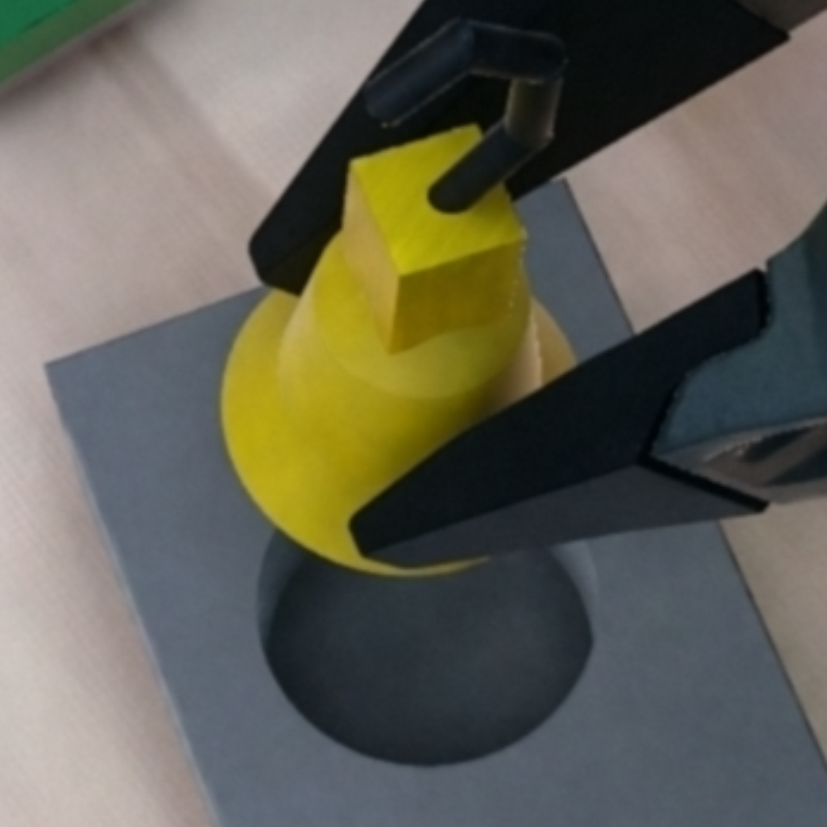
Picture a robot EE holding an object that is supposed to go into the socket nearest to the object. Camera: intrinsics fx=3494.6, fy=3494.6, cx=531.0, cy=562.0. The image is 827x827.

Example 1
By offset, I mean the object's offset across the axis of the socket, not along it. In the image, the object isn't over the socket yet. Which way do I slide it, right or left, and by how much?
Right, 1.2 mm
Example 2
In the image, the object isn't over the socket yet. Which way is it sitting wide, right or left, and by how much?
Left, 1.2 mm
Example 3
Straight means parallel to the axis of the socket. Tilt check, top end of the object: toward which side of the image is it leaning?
Right
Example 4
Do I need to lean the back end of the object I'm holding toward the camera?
Yes.
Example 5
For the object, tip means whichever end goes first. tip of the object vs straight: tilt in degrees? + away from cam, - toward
-3°
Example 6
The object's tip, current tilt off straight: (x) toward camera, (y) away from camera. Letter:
x
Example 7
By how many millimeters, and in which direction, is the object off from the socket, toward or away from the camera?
7.2 mm away from the camera
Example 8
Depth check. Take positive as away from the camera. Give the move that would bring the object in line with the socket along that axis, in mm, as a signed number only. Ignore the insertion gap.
-7.2
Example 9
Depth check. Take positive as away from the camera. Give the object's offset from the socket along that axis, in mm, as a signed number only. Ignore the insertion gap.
+7.2
